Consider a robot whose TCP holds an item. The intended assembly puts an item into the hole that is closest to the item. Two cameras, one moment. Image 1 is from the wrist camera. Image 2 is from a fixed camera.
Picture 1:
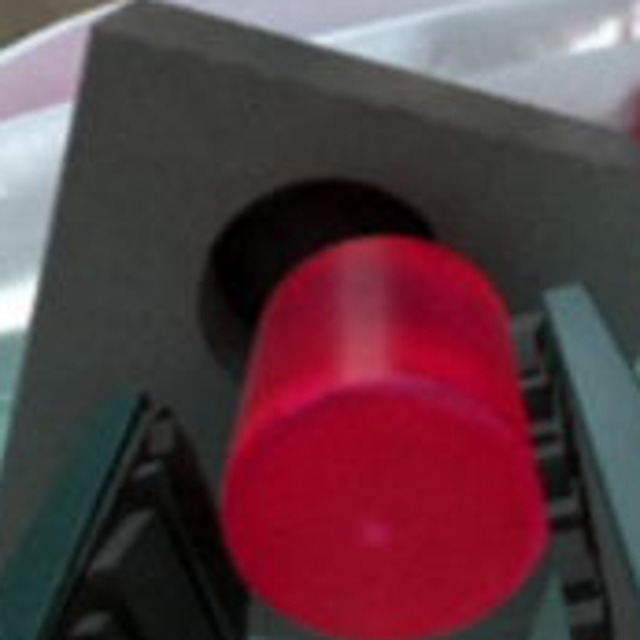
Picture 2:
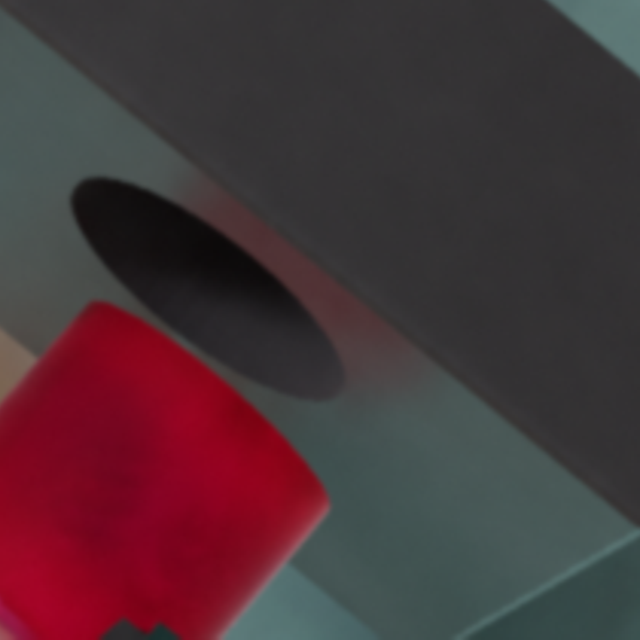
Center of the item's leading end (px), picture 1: (383, 347)
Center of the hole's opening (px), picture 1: (326, 300)
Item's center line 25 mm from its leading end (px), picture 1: (383, 500)
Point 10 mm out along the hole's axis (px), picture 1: (328, 337)
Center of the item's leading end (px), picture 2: (208, 406)
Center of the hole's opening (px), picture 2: (206, 289)
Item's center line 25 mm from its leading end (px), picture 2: (24, 616)
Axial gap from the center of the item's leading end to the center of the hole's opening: 8.1 mm
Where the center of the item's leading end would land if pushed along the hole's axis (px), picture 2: (261, 338)
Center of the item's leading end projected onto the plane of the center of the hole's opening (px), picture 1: (378, 317)

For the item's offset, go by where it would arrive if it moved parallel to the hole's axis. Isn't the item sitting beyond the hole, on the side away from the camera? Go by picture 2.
Yes

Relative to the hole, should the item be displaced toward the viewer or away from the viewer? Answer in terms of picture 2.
Toward the viewer

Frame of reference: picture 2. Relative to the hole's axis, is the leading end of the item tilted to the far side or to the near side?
Near side

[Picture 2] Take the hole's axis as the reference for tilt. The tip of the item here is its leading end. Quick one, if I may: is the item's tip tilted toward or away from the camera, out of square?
Toward

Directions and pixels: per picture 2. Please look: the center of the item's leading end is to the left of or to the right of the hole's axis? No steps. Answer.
Right

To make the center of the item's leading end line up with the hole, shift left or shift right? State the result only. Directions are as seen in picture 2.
Left

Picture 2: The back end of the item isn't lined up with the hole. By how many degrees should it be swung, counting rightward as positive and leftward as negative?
+3°

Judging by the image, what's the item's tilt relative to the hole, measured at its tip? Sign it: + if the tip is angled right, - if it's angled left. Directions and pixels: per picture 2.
3°
